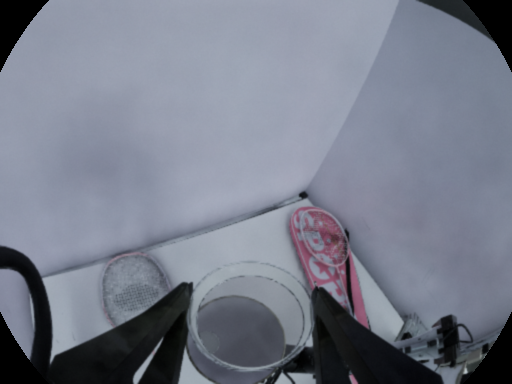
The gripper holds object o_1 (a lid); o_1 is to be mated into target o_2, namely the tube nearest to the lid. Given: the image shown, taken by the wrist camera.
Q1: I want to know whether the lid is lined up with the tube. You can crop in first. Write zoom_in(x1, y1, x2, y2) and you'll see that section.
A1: zoom_in(120, 164, 340, 384)
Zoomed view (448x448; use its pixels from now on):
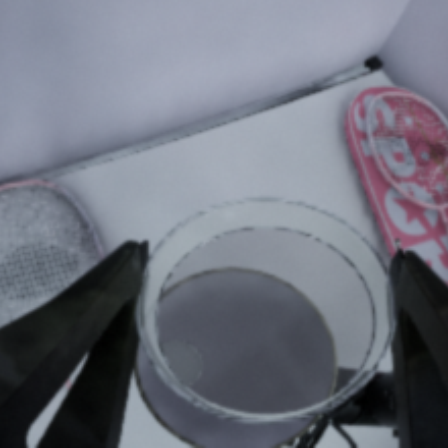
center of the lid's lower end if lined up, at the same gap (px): [253, 360]
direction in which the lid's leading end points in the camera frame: [-0.03, 0.85, 0.53]
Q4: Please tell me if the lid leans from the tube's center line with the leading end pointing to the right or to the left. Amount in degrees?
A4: right, 14°
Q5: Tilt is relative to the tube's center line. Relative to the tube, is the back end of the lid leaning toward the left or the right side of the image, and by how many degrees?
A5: Toward the left side, 14 degrees
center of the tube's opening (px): [239, 361]
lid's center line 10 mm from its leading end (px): [265, 301]
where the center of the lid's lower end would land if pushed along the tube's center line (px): [250, 322]
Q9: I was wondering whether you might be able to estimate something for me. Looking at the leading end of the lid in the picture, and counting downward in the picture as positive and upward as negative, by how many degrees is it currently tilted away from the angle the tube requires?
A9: +12°
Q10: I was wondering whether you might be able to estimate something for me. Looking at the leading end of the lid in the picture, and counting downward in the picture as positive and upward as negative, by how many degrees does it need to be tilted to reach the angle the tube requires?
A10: -12°
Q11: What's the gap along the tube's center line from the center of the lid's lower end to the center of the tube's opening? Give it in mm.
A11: Hard to tell from nearly end-on: about 13 to 28 mm. A side view would settle it.
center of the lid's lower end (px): [265, 314]
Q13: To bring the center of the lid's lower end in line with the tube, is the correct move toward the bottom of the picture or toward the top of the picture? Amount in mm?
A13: down, 13.5 mm
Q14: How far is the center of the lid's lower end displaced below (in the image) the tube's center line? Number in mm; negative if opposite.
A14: -13.5
